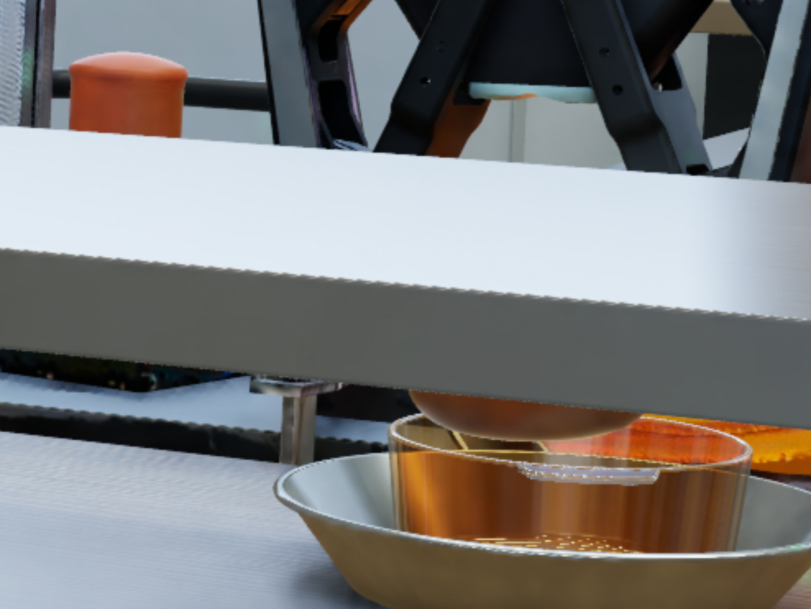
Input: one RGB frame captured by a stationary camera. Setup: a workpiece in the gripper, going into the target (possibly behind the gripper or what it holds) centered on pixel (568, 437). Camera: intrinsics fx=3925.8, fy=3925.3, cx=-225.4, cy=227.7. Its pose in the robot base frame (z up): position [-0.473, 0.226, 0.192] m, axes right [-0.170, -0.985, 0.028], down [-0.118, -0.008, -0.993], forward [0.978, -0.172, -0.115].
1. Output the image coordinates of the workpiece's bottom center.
[527, 419]
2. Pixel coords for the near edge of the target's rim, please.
[568, 466]
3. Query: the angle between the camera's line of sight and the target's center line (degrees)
80.9
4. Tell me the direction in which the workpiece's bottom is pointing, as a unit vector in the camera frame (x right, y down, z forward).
[0.02, 0.97, 0.23]
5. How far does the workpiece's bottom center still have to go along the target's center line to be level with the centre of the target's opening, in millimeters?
5.0 mm
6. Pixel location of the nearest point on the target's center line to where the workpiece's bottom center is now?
[570, 416]
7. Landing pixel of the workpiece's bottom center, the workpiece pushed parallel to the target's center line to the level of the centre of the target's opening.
[526, 440]
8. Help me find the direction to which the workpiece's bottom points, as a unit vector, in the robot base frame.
[0.11, -0.07, -0.99]
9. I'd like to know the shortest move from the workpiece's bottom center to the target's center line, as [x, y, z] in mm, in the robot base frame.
[4.0, -12.1, 0.0]
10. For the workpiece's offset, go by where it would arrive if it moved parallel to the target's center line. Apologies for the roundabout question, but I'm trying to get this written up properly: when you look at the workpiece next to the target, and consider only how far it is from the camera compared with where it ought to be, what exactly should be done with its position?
Move it farther from the camera
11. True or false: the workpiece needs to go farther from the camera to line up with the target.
True
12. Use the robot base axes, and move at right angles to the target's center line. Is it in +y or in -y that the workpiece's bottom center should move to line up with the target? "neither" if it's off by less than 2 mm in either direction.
-y
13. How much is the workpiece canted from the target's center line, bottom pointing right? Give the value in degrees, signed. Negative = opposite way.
1.5
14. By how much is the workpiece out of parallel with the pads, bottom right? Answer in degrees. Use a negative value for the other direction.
-1.9
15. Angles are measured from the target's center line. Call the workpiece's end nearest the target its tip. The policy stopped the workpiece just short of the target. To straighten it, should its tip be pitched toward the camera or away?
Its tip should be pitched toward the camera.
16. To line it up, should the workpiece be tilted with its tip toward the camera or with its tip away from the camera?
Tilt it 7.4° with its tip toward the camera.
